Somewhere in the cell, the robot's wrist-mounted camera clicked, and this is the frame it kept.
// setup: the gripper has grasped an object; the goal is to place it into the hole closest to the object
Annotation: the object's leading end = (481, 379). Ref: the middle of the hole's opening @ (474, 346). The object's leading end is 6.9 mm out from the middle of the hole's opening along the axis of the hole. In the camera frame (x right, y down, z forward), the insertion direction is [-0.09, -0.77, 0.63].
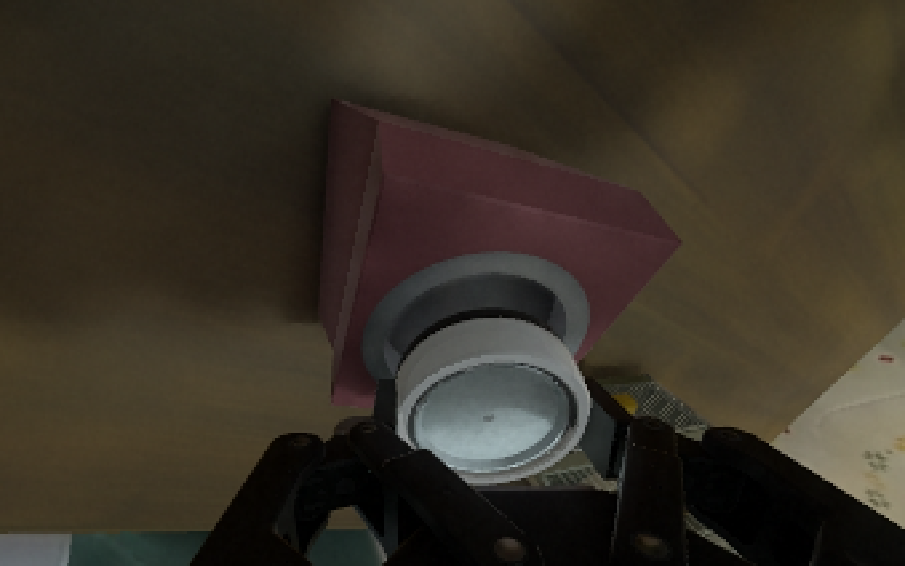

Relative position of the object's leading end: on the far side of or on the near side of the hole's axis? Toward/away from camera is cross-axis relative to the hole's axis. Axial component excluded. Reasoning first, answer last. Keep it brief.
Leading end at (481, 379), hole at (474, 346)
Gap along the axis ≈ 6.9 mm
Pushed straight in, it lands at (478, 366)
Its miss has a component of 20.1 px to the far side
Scale that way ≈ 1.52 px/mm
Offset = 20.1 / 1.52 = 13.2 mm
Answer: Far side
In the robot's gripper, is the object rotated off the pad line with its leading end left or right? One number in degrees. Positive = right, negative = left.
0
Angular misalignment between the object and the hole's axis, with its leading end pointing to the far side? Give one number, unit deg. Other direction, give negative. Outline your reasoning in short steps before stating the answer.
If it were straight, the object would be seen about 54° from end-on
It's seen about 43° from end-on
Its tail end leans 54 - 43 = 11° to the near side, so its leading end points to the far side
Answer: 11
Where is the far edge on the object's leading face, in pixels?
(493, 433)
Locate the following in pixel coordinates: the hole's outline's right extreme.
(567, 324)
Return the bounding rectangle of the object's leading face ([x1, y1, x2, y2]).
[396, 306, 567, 435]
